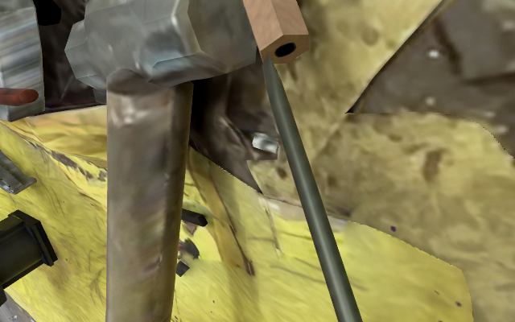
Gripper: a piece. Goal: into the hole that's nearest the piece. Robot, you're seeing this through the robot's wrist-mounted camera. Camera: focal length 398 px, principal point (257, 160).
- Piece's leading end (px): (265, 60)
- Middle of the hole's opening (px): (285, 50)
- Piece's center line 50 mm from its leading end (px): (324, 241)
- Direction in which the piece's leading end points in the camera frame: [-0.25, -0.88, 0.40]
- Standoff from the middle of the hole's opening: 6.1 mm
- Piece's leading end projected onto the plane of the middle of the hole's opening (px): (259, 41)
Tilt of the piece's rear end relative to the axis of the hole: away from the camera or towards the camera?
Towards
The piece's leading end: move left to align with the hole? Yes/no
No
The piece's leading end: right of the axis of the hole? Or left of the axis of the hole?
Left
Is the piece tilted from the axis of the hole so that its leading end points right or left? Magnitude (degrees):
0°
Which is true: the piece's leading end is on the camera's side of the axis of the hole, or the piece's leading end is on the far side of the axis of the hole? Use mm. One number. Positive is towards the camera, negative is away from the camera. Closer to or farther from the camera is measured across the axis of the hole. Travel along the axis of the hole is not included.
9.5
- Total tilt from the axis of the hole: 8°
